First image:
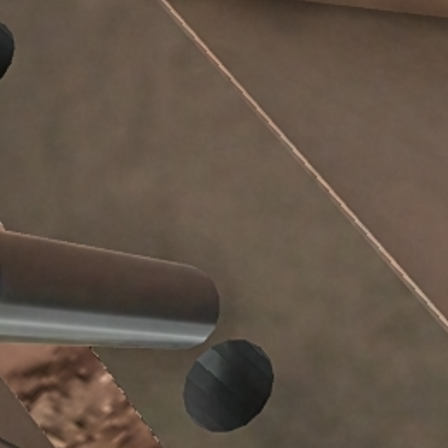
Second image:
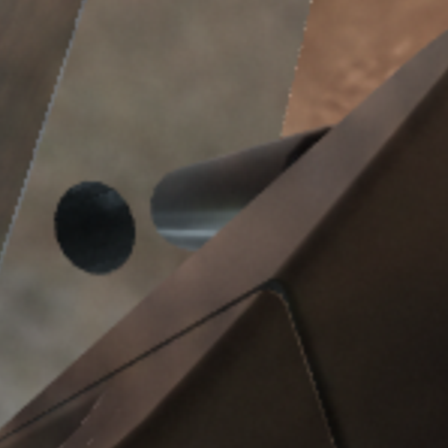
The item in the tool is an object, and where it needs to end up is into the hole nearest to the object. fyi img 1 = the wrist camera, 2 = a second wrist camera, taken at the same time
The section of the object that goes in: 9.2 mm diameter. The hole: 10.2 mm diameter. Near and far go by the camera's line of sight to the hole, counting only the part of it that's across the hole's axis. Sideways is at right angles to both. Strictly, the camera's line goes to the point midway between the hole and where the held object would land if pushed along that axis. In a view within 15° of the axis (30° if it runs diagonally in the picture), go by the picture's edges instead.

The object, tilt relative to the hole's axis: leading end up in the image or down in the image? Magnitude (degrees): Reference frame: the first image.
Up, 15.8°

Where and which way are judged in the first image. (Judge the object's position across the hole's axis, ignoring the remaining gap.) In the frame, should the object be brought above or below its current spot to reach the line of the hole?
Below

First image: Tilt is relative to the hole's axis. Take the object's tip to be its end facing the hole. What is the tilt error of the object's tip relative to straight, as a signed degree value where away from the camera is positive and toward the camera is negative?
+13.4°

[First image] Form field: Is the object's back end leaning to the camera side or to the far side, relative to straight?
The back end leans 13.4° to the camera side.
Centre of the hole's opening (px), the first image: (228, 385)
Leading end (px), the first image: (189, 307)
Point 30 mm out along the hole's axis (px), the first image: (88, 265)
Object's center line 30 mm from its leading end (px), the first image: (31, 290)
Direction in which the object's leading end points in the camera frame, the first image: [0.51, 0.04, 0.86]
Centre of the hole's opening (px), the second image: (95, 227)
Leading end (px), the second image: (186, 208)
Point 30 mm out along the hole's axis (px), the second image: (257, 172)
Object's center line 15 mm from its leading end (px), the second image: (229, 204)
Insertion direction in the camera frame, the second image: [-0.43, 0.32, 0.85]
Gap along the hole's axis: 13.1 mm
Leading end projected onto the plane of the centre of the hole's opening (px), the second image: (121, 229)
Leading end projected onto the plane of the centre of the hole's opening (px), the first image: (245, 358)
